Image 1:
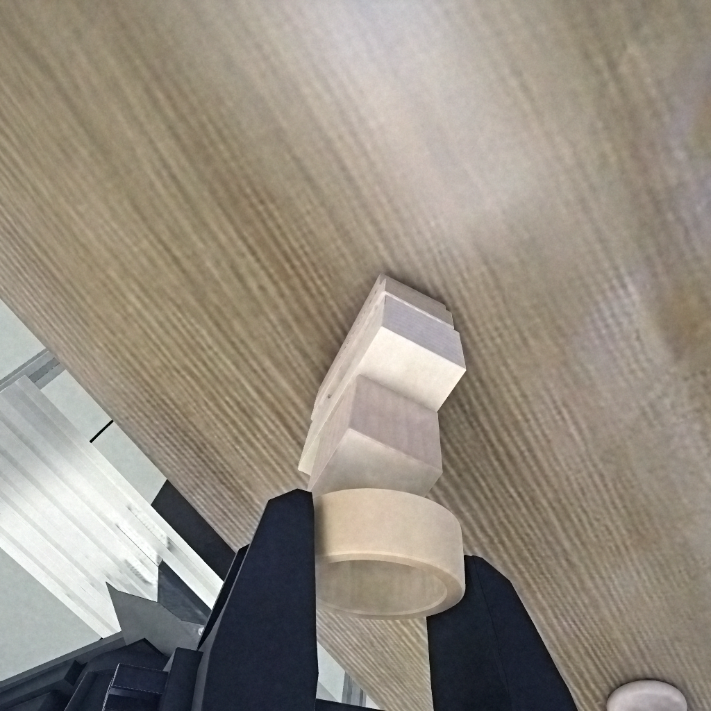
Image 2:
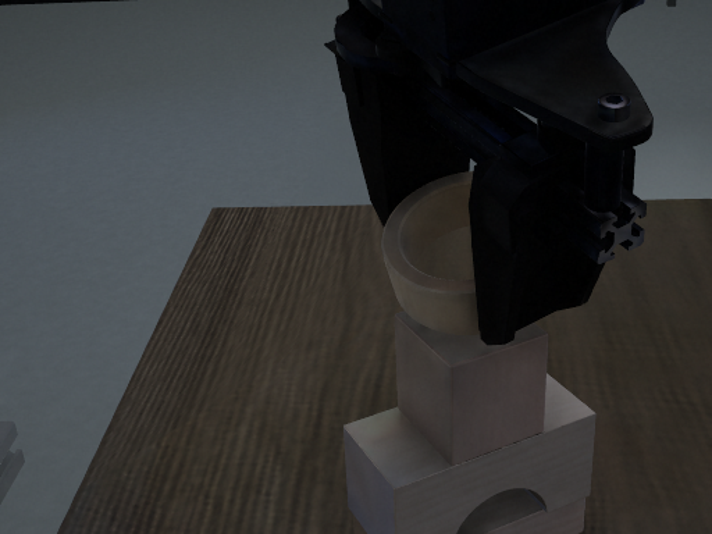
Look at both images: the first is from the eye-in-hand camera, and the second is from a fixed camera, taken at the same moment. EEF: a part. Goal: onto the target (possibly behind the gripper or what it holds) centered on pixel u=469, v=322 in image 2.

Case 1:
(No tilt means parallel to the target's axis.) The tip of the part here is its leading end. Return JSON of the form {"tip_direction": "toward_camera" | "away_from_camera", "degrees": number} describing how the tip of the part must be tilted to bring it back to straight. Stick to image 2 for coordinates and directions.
{"tip_direction": "toward_camera", "degrees": 18.3}

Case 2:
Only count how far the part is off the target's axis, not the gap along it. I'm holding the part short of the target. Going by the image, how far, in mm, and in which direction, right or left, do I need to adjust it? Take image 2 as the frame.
1.7 mm, left

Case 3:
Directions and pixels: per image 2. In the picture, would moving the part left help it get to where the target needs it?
Yes

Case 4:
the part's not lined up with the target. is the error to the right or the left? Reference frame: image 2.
to the right

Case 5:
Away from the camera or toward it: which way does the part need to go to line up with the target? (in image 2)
away

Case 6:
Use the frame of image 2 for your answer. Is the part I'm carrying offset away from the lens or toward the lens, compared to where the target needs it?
It's offset toward the lens.

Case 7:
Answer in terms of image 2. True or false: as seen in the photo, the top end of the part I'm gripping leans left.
True

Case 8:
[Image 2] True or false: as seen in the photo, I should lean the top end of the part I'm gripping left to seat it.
False

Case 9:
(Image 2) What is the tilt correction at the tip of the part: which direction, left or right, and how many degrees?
Left, 9.3°
